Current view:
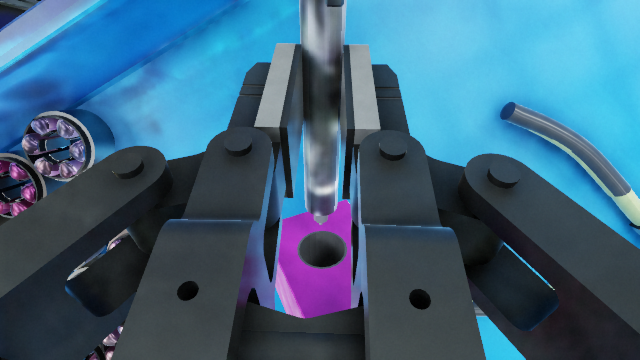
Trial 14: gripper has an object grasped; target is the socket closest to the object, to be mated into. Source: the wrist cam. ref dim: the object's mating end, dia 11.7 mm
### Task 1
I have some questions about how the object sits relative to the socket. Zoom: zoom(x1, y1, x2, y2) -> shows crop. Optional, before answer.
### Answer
zoom(210, 140, 370, 300)
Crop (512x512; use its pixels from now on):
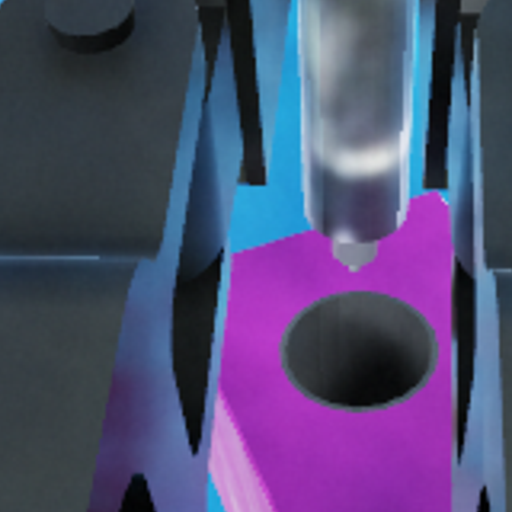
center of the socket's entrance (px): (359, 348)
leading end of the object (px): (354, 270)
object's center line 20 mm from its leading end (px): (355, 140)
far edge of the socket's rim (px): (358, 294)
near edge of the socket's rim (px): (359, 407)
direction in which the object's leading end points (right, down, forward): [0.00, 0.78, 0.63]
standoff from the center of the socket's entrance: 5.0 mm
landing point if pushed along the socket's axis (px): (355, 299)
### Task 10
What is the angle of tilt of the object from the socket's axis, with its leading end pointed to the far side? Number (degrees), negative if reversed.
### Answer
+1
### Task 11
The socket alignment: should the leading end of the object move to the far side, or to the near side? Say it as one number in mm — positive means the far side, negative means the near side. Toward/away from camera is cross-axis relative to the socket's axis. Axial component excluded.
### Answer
-7.8
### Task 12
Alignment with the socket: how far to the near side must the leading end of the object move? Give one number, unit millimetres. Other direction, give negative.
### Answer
+7.8
